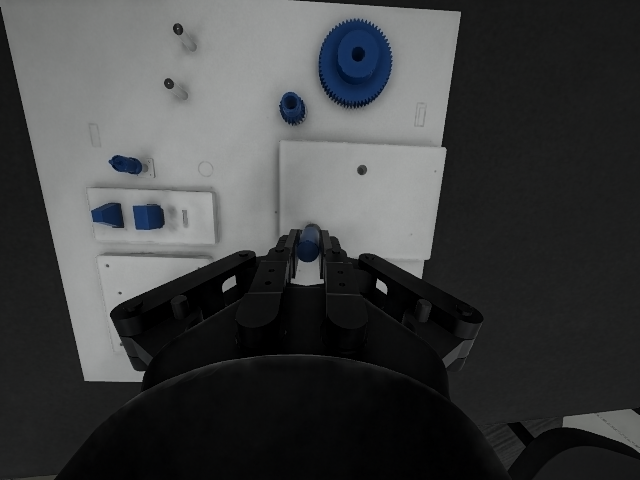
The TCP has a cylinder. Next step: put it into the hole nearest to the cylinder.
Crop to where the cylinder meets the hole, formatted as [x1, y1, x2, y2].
[280, 180, 380, 280]
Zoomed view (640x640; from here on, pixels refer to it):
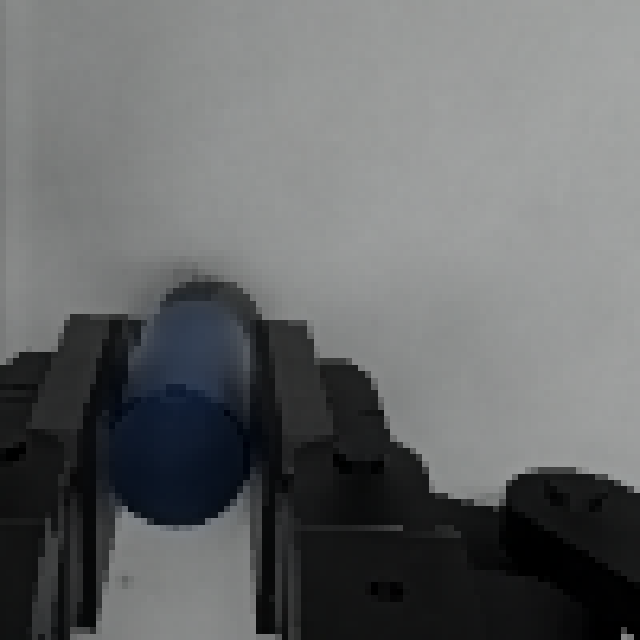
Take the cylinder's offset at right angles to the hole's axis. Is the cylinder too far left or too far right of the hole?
left
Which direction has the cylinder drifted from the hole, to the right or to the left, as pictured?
It has drifted to the left.
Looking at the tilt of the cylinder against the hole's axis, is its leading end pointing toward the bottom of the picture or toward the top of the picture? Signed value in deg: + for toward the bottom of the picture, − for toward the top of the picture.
-3
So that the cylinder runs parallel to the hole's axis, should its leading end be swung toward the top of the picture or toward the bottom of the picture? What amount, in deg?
3° down
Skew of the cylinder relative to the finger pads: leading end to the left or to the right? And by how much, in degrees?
1° right
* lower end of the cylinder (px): (194, 352)
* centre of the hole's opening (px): (207, 334)
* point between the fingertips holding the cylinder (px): (185, 415)
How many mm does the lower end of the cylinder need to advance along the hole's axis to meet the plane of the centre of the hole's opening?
Can't tell exactly when looking along the axis: roughly 0 to 21 mm. A look from the side would help.
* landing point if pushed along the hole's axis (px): (195, 343)
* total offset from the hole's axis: 2 mm
